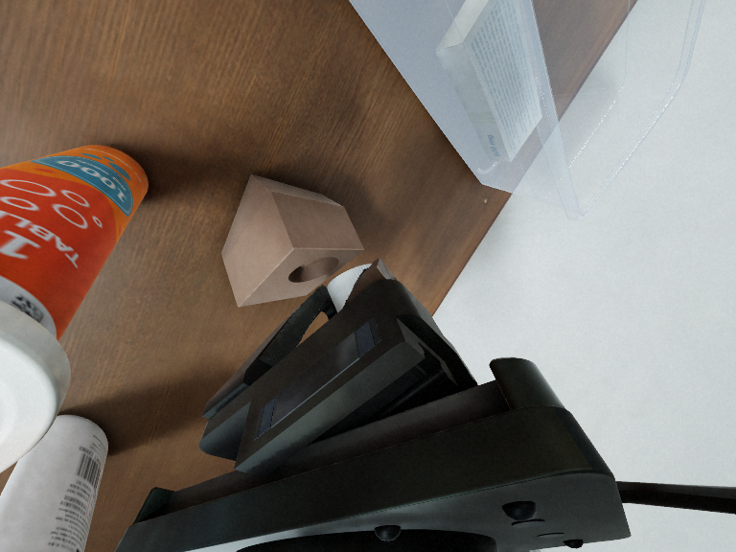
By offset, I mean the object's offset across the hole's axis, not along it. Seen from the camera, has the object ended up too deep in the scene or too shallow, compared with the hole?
Too shallow
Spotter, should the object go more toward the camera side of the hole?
No
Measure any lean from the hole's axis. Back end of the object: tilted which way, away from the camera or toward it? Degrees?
Toward the camera, 2°
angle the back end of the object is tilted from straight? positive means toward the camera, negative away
+2°
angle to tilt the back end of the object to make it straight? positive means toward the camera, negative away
-2°
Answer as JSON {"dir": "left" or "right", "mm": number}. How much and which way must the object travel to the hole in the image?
{"dir": "left", "mm": 18}
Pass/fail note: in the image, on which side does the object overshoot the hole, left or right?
Right
